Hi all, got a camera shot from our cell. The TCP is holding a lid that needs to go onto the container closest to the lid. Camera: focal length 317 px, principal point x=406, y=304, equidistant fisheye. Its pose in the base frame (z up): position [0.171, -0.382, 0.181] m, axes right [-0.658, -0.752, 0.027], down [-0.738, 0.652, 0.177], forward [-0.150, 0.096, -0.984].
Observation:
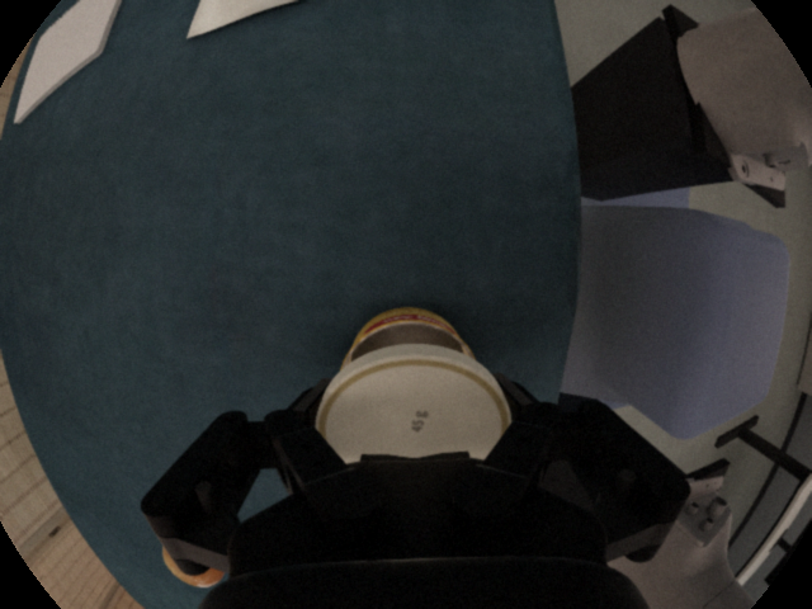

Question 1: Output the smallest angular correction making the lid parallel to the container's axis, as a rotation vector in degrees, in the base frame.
[7, 6, 0]
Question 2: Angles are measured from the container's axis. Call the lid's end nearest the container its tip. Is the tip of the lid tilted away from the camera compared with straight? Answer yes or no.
no
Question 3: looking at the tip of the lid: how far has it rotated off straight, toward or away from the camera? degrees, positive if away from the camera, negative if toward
-8.4°
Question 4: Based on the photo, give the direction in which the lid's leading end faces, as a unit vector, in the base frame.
[0.10, -0.11, -0.99]
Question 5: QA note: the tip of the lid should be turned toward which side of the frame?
Left
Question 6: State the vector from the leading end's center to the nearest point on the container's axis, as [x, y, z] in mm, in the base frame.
[0.2, -0.2, 0.0]
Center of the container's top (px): x=410, y=390
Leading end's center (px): x=413, y=427
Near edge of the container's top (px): x=403, y=320
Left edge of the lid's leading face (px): x=322, y=430
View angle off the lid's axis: 40.9°
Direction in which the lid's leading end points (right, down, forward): [-0.01, -0.32, 0.95]
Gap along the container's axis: 34.2 mm
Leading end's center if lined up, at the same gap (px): x=413, y=426
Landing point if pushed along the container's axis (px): x=410, y=390
